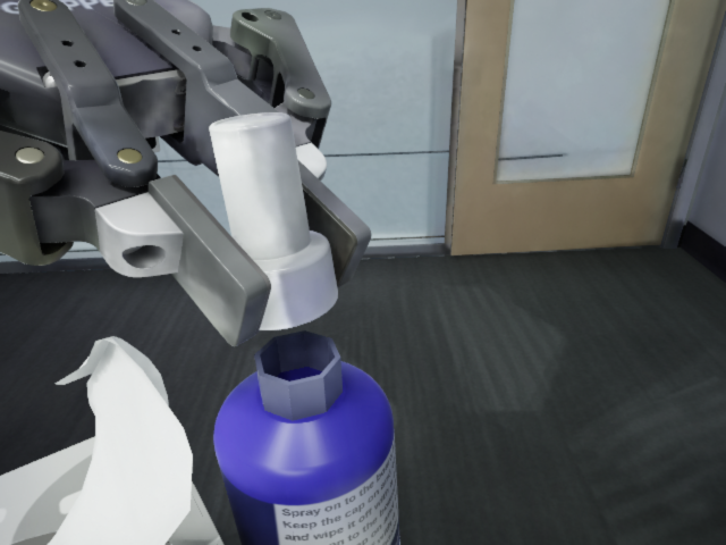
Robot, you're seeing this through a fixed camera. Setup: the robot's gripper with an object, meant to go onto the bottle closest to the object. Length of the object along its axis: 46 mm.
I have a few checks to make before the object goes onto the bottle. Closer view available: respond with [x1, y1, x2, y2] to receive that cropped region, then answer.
[90, 80, 470, 460]
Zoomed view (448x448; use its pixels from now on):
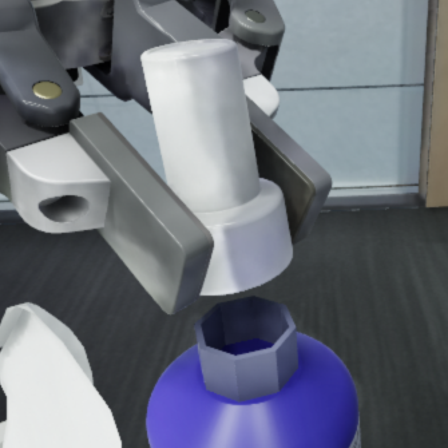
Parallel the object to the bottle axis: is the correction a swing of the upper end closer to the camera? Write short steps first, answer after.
If it were straight, the object would be seen about 59° from end-on
It's seen about 62° from end-on
Its upper end leans 62 - 59 = 3° farther from the camera, so its bottom points closer to the camera
Answer: yes
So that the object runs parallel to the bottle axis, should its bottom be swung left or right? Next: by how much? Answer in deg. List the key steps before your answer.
Bottom at (228, 261)
30 mm back along its center line: (204, 130)
If it were straight, that would be at (213, 132)
The difference has a component of 8.7 px left
At about 5.11 px/mm, that's 8.7 / 5.11 = 1.7 mm
Its upper end leans asin(1.7 / 30) = 3° that way, so its bottom points right
Answer: left, 3°
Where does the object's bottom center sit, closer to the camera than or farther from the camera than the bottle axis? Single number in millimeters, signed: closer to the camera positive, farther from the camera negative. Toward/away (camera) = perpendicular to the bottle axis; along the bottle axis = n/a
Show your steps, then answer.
Bottom at (228, 261), bottle at (244, 325)
Gap along the axis ≈ 14.1 mm
Pushed straight on, it lands at (235, 313)
Its miss has a component of 13.8 px farther from the camera
Scale that way ≈ 2.64 px/mm
Offset = 13.8 / 2.64 = 5.2 mm
Answer: -5.2
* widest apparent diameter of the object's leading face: 131 px
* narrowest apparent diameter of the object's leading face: 60 px
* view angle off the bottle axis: 53°
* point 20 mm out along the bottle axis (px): (236, 249)
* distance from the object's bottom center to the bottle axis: 5.5 mm
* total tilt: 5°
